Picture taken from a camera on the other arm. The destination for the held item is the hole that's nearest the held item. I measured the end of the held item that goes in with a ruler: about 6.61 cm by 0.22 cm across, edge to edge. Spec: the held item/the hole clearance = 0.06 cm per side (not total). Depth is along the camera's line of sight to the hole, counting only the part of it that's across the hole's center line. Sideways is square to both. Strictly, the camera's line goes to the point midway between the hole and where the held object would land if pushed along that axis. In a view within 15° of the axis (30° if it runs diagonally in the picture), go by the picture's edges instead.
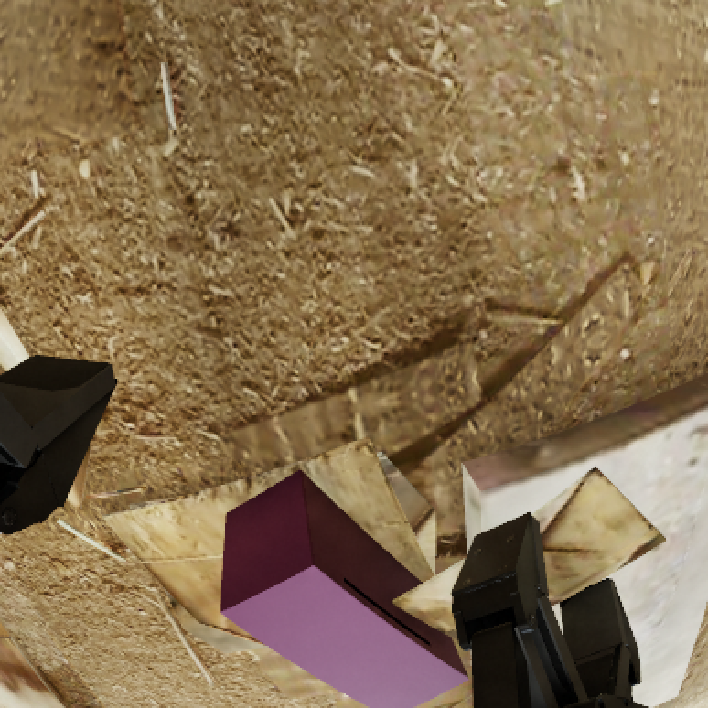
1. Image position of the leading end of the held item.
(430, 625)
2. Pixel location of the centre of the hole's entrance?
(390, 615)
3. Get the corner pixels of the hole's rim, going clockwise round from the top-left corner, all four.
(343, 576), (429, 642), (431, 647), (344, 582)
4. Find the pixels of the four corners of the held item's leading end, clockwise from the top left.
(391, 600), (465, 642), (465, 645), (391, 604)
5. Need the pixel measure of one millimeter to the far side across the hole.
0.7
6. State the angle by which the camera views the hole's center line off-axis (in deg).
72 deg
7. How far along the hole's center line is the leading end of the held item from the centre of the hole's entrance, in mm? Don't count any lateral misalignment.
3.7 mm
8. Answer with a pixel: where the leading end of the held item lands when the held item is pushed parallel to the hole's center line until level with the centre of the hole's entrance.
(424, 628)
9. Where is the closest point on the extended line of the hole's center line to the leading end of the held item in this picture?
(397, 611)
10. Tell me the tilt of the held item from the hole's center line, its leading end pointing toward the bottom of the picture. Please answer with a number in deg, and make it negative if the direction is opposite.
-5
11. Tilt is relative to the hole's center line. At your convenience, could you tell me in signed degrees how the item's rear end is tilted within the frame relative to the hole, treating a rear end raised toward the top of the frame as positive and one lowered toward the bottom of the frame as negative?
-5°
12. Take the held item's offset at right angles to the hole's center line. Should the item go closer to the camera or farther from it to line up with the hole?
Closer
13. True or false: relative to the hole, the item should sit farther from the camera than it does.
False
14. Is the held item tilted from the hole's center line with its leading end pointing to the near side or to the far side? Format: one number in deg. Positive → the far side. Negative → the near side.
11
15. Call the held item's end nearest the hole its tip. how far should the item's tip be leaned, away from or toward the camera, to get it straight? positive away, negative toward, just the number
-11°
